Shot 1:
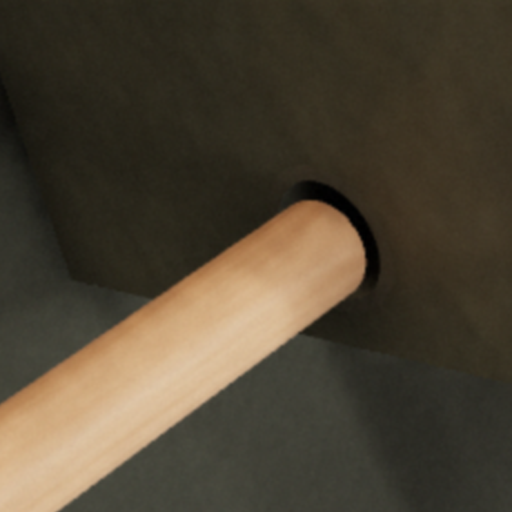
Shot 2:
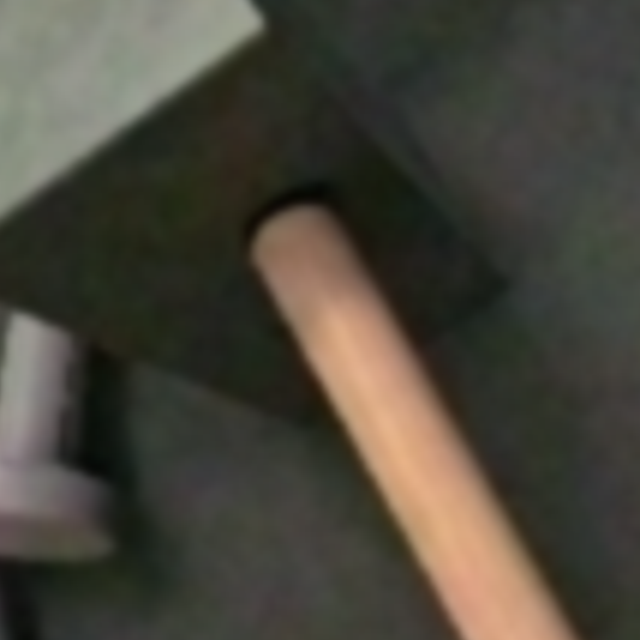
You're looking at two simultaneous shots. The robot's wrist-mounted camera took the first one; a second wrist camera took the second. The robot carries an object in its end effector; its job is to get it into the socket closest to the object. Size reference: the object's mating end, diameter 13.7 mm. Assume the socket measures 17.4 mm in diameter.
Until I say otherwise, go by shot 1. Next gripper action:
Tilt the object's back end 3° away from the camera, pivoting on its leading end. Move the object 3 mm away from the camera. Then push it straight in.
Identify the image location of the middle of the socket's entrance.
[328, 241]
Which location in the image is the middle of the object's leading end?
[329, 243]
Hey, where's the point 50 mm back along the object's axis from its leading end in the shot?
[54, 439]
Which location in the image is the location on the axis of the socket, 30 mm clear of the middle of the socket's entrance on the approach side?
[167, 356]
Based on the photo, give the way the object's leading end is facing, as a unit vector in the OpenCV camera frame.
[0.71, -0.53, 0.47]
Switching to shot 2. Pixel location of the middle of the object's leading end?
[292, 231]
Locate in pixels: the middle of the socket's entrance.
[299, 222]
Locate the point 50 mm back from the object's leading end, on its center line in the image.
[454, 516]
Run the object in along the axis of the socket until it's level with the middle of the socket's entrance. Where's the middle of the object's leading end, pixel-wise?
[286, 220]
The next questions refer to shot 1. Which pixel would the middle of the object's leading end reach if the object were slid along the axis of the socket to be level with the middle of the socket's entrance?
[339, 236]
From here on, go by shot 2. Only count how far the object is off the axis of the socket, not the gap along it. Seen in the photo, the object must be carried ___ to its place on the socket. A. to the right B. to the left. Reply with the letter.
A
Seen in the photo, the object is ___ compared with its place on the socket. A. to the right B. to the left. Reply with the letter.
B
